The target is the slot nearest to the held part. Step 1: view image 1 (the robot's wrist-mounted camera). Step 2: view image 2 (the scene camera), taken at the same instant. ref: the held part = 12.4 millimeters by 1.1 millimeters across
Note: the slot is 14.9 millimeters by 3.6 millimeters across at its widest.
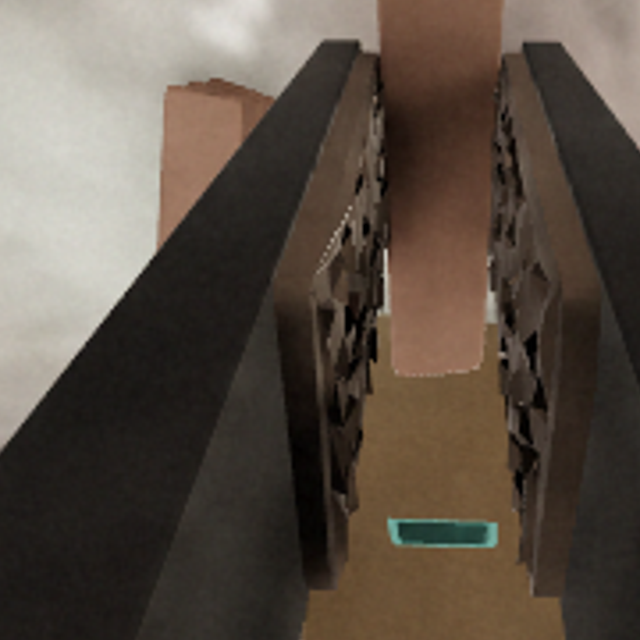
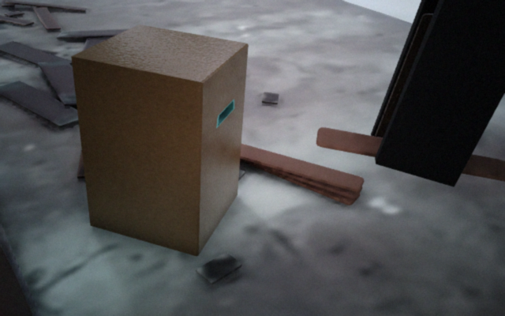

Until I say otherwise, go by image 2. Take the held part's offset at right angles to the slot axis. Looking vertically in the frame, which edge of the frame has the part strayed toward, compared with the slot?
The bottom edge
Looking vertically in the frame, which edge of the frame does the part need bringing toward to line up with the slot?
The top edge
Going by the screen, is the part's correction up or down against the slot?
The correction is up on the screen.
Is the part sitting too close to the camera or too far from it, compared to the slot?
Too far
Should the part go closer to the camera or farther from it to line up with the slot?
Closer
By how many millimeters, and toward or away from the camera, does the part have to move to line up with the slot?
7.1 mm toward the camera.
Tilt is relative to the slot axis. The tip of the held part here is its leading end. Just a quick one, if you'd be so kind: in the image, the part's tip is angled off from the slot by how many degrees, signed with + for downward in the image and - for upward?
+2°
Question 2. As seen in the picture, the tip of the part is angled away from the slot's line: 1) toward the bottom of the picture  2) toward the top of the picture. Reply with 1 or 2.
1
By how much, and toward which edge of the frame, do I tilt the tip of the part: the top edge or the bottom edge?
2° toward the top edge
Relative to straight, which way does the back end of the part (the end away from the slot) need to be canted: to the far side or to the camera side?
Camera side
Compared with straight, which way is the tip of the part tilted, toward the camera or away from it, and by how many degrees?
Toward the camera, 9°
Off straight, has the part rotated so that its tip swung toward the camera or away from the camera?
Toward the camera
